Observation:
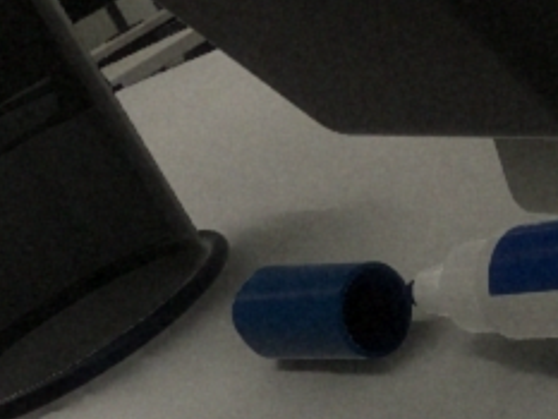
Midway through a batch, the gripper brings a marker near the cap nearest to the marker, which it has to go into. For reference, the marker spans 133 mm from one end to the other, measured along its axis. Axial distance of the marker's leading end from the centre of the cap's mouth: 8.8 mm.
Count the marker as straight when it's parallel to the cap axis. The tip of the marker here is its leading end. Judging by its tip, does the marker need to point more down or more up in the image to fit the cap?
up
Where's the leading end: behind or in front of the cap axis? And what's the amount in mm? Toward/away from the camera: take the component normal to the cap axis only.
1 mm in front
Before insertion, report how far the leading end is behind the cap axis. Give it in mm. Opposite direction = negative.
-1
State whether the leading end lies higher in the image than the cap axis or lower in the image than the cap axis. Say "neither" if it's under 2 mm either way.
Higher
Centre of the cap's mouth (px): [376, 310]
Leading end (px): [405, 293]
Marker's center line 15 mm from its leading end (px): [469, 287]
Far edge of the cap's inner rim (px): [408, 309]
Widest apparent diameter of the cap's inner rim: 83 px
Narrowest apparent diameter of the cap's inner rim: 64 px
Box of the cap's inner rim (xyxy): [343, 268, 407, 351]
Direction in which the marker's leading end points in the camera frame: [-0.60, -0.02, 0.80]
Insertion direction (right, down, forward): [-0.62, -0.05, 0.79]
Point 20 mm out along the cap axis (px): [459, 308]
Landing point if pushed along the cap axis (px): [370, 294]
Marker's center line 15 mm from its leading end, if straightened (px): [471, 291]
